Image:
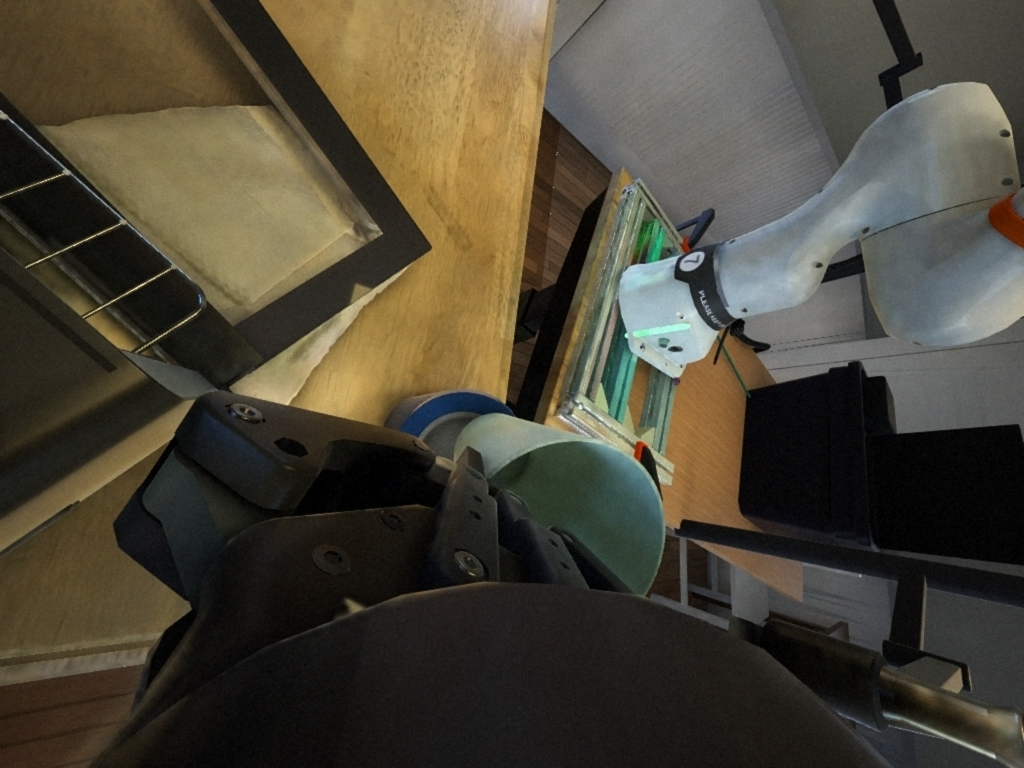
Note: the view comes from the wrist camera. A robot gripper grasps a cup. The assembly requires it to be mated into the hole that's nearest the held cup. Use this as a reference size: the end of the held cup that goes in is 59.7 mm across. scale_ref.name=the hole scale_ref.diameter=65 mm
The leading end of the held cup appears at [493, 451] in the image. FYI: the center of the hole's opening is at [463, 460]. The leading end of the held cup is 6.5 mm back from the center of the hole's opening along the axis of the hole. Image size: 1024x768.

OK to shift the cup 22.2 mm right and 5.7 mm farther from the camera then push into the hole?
No. That move goes the wrong way. Tilt the cup's rear end 8 deg left and 3 deg closer to the camera, pivoting on its leading end. Move the cup 22.2 mm left and 5.7 mm farther from the camera. Then guide it straight in.

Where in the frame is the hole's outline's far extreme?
[468, 503]

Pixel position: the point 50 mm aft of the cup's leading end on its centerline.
[511, 476]

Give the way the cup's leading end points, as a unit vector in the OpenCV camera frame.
[-0.26, -0.12, 0.96]

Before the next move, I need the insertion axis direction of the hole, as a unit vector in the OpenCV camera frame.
[-0.12, -0.09, 0.99]

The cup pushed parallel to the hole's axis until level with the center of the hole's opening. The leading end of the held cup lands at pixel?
[492, 448]
